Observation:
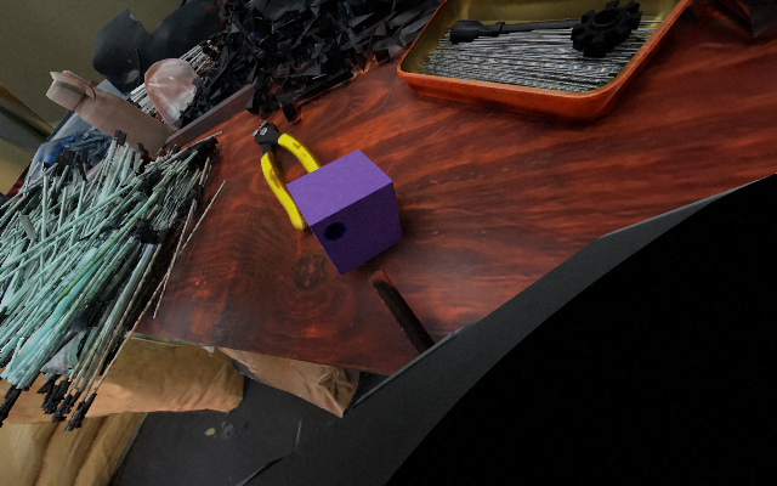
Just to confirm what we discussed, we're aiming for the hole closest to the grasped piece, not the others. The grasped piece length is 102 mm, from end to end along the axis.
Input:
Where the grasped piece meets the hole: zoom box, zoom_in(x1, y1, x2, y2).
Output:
zoom_in(310, 180, 480, 350)
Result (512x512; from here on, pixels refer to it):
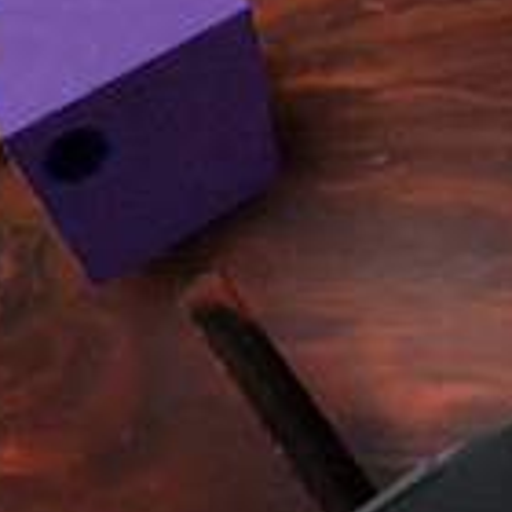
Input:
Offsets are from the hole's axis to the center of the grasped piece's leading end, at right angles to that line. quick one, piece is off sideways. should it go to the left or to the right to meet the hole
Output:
to the left
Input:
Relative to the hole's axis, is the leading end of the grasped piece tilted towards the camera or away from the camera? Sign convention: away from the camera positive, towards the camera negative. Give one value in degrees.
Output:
-15
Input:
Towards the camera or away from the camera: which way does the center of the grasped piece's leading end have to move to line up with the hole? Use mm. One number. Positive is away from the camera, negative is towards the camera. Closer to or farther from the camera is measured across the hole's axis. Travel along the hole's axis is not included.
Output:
-7
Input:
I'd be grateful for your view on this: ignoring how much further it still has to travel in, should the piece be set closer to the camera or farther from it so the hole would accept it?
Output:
closer
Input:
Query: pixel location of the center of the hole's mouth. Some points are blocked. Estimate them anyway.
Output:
[77, 155]
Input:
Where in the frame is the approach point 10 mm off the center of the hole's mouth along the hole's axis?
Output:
[103, 195]
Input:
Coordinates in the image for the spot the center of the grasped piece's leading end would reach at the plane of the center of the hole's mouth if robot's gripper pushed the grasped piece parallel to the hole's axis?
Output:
[116, 166]
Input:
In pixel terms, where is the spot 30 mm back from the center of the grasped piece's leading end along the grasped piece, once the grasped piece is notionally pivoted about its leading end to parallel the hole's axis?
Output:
[317, 455]
